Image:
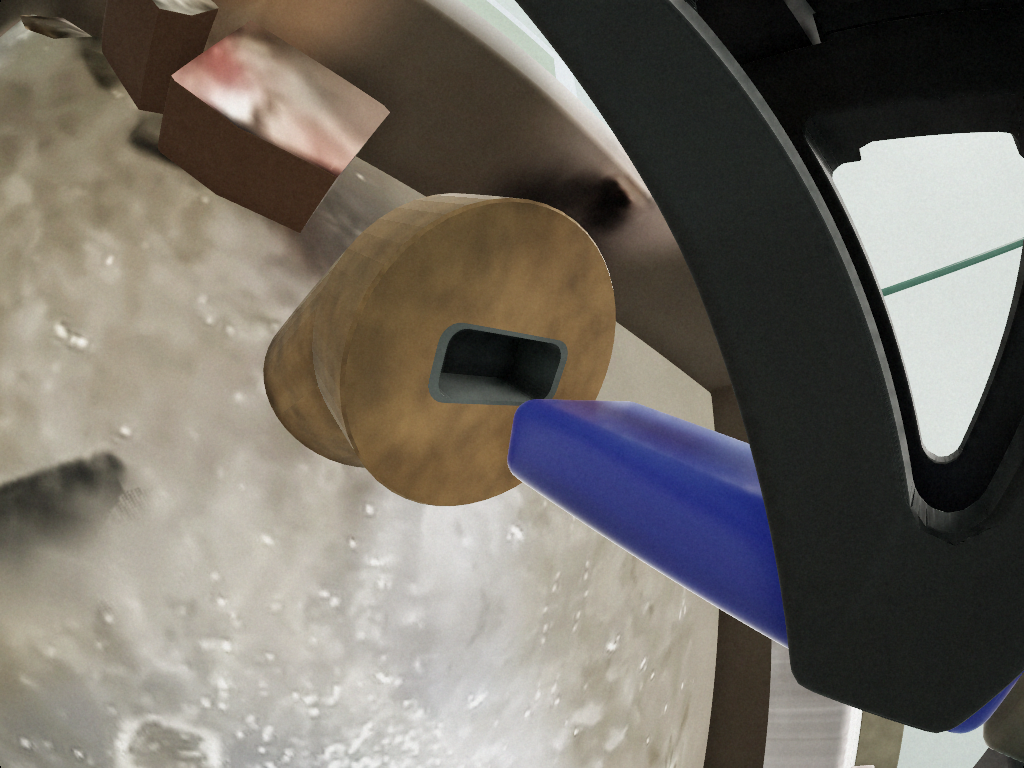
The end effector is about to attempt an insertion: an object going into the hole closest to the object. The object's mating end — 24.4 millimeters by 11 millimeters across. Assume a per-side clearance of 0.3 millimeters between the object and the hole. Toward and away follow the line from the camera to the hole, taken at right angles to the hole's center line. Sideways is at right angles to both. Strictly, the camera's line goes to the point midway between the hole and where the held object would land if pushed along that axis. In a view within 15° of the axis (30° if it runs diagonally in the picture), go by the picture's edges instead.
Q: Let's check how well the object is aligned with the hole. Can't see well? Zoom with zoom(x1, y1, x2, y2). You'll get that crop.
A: zoom(390, 160, 830, 600)
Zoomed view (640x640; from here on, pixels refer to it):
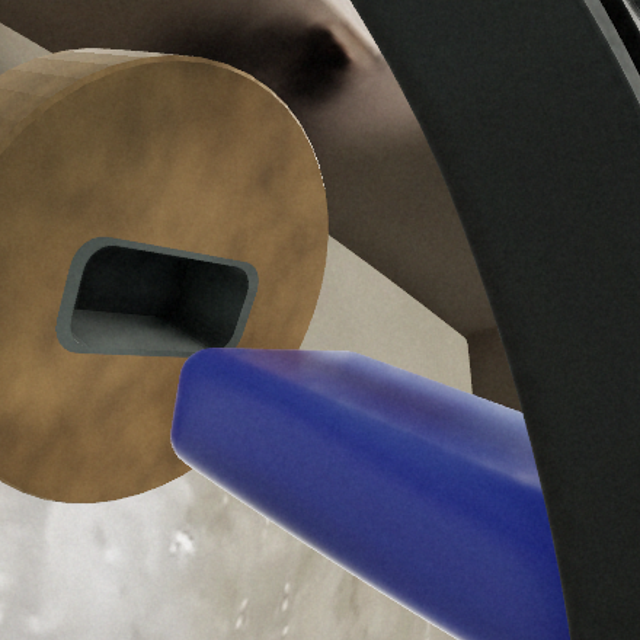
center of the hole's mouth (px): [167, 304]
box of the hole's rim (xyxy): [72, 246, 247, 352]
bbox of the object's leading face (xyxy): [162, 344, 340, 449]
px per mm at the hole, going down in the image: 8.6
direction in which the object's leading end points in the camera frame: [-0.56, -0.24, 0.80]
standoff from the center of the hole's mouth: 17.2 mm
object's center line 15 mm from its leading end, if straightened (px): [377, 473]
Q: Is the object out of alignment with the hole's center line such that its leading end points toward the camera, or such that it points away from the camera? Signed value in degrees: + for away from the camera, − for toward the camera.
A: +8
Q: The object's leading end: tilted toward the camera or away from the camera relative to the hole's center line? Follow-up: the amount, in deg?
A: 8° away
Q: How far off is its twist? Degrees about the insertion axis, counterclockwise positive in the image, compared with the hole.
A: +3
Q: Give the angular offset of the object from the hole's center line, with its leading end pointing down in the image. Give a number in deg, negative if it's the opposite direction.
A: +6
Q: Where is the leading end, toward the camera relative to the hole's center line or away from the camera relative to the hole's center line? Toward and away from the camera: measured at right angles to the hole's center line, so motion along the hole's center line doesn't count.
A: away
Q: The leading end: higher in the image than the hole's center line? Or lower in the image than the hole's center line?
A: lower
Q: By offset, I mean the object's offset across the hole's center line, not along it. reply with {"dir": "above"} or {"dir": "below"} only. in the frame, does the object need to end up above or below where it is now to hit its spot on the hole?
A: {"dir": "above"}
